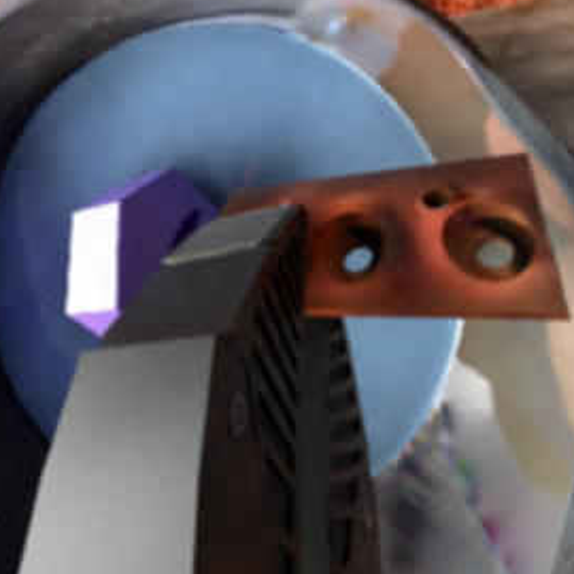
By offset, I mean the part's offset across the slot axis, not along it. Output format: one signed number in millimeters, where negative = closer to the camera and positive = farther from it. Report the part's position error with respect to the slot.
-18
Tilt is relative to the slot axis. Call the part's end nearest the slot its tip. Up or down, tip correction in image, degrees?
Down 5°
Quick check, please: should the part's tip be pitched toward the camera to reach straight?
No
